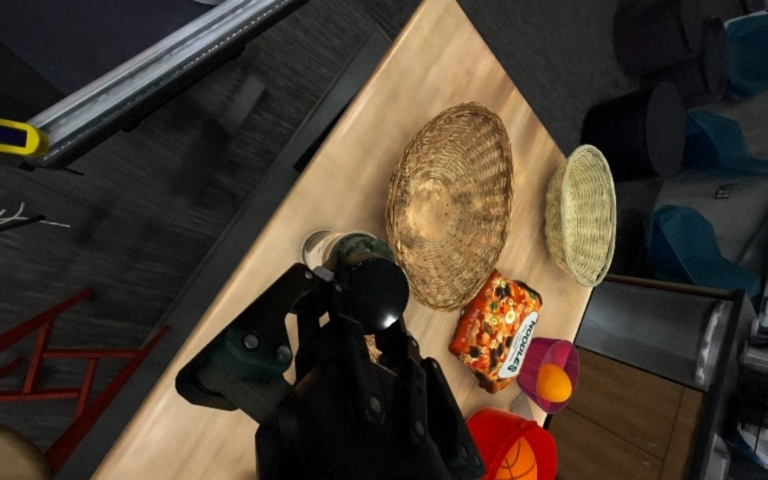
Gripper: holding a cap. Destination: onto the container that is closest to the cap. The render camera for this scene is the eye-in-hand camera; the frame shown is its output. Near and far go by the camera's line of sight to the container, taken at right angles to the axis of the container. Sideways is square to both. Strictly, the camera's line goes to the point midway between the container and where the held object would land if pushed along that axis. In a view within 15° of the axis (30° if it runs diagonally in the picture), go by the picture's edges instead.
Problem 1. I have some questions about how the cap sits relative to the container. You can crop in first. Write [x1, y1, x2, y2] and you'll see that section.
[260, 220, 440, 400]
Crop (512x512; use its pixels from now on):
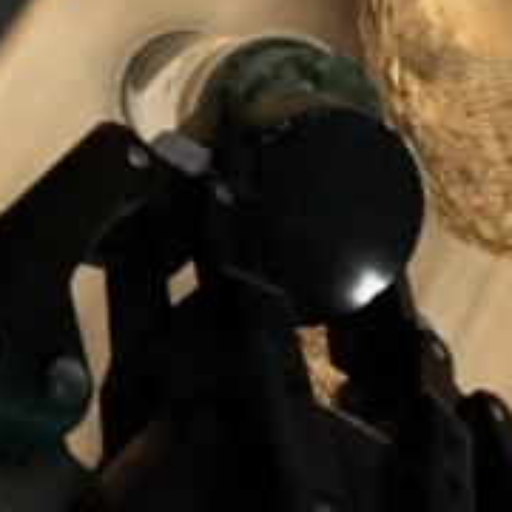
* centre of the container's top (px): [312, 133]
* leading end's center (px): [295, 192]
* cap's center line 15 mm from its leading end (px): [317, 214]
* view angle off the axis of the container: 26°
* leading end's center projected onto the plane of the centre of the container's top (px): [287, 187]
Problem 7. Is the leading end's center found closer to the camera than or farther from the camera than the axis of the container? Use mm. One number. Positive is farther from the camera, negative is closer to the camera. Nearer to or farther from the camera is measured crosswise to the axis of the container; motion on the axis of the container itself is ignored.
-1.0
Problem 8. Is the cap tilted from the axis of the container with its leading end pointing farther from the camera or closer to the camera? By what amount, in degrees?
farther, 2°
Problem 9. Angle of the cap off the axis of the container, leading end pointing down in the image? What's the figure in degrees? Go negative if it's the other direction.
-9
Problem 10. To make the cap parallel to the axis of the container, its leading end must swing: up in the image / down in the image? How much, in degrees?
down, 9°
